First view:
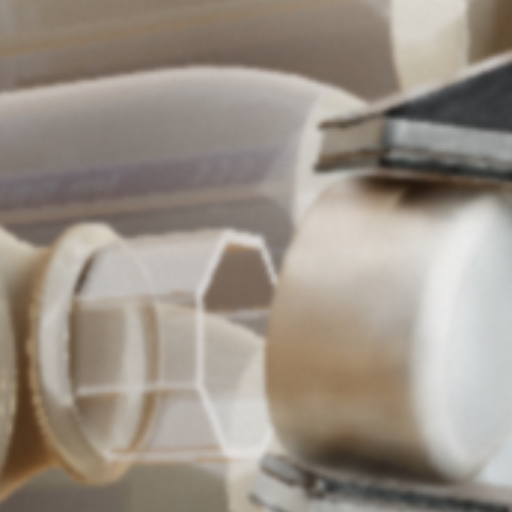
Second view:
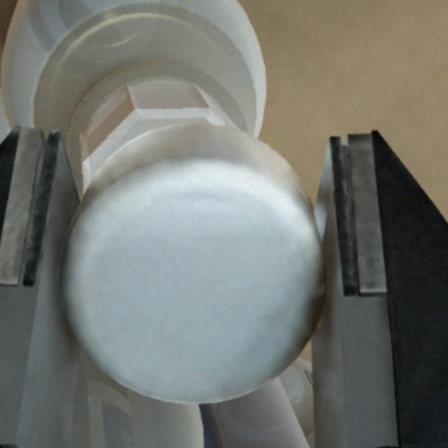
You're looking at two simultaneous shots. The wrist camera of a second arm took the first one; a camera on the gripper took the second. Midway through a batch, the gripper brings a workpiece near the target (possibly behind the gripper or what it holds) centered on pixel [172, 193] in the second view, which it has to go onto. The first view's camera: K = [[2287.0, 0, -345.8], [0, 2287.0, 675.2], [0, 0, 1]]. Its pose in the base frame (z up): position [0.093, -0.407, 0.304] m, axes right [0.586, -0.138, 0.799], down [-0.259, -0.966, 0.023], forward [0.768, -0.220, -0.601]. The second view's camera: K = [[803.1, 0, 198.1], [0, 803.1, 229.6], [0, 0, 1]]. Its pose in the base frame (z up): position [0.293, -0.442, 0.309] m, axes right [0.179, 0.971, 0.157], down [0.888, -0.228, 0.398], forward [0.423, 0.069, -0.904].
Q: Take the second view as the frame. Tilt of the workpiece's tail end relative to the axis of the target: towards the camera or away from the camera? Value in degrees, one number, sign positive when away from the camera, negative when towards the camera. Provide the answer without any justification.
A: -7

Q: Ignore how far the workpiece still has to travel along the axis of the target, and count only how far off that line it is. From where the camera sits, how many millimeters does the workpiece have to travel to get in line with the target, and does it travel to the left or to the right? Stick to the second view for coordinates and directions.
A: 1.1 mm, to the left

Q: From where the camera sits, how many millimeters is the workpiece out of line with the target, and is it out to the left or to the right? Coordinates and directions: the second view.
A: 1.1 mm, to the right

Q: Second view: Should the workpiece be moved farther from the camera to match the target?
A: No

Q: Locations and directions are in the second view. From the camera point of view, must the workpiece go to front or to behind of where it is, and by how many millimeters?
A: To front, 3.6 mm

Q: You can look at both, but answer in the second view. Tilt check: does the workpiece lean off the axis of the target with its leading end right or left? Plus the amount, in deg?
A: 9° right

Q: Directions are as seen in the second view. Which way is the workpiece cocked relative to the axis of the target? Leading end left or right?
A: right

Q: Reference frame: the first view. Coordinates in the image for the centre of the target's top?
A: [244, 345]

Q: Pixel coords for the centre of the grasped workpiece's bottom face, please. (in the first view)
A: [332, 321]

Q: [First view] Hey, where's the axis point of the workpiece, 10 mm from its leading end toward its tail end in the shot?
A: [419, 333]

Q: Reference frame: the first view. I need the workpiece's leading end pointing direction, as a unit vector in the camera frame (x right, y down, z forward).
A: [-0.75, -0.22, 0.62]

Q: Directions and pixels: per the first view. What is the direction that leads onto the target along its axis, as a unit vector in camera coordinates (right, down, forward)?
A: [-0.80, -0.02, 0.60]

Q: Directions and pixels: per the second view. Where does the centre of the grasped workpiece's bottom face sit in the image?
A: [196, 237]

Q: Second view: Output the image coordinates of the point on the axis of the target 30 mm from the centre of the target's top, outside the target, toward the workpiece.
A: [207, 291]

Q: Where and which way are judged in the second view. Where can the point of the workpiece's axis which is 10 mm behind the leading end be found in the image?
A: [193, 266]

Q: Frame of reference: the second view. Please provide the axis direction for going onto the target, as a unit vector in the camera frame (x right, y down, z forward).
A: [-0.16, -0.40, 0.90]

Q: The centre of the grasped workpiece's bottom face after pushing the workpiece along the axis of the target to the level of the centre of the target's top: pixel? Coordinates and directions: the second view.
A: [187, 213]

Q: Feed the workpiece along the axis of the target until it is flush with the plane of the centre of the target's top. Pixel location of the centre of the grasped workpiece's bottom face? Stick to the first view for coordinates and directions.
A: [255, 327]
